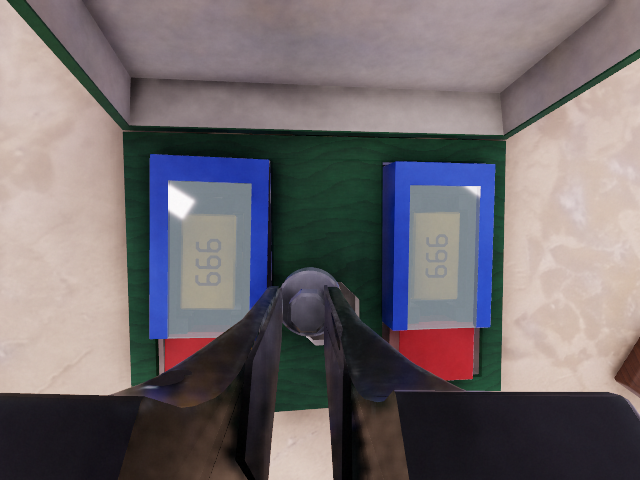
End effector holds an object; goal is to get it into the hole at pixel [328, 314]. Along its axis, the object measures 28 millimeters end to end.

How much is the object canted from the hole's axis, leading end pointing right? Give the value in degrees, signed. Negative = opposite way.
8.3
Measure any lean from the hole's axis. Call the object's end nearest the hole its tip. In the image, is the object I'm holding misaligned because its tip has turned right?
Yes
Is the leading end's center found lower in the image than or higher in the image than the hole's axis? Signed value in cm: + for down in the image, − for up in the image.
-1.0
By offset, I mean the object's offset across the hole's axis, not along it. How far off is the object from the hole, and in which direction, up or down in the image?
10 mm up
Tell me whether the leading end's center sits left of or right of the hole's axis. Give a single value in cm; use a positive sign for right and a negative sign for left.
-1.0
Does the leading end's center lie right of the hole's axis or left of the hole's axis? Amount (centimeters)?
Left, 1.0 cm
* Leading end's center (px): (310, 297)
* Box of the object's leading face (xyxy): [279, 267, 341, 328]
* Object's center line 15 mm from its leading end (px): (309, 305)
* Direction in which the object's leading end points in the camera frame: [0.00, -0.05, 1.00]
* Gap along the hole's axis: 1.3 cm
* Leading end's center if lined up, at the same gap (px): (333, 321)
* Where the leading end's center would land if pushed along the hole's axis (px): (307, 292)
